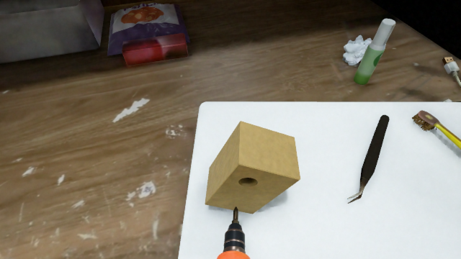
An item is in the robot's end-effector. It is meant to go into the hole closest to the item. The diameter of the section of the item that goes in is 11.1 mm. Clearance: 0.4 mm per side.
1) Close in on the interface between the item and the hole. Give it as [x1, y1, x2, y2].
[200, 149, 310, 259]
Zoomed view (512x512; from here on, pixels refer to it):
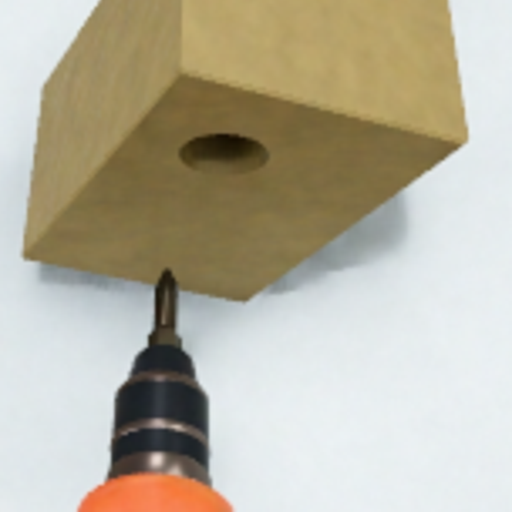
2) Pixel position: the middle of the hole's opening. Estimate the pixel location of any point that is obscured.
[223, 155]
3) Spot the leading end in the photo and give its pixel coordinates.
[167, 269]
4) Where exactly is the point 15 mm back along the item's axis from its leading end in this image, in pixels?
[163, 375]
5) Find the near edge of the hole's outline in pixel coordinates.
[225, 134]
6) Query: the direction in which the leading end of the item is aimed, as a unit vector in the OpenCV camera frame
[0.05, -0.57, 0.82]
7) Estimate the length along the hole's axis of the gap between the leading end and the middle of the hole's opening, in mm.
13
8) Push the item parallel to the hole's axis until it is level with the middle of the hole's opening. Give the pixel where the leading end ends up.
[171, 176]
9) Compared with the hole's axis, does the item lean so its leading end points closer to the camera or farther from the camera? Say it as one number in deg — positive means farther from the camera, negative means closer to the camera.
+15.9
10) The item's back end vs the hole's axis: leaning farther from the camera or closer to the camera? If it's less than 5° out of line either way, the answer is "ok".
Closer
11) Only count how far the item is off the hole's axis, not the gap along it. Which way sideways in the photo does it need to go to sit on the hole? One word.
right
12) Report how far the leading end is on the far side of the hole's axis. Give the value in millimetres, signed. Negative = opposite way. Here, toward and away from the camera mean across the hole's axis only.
+7
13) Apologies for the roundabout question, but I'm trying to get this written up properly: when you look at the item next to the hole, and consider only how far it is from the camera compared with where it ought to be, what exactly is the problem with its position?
It's too far from the camera
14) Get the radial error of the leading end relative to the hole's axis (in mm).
10
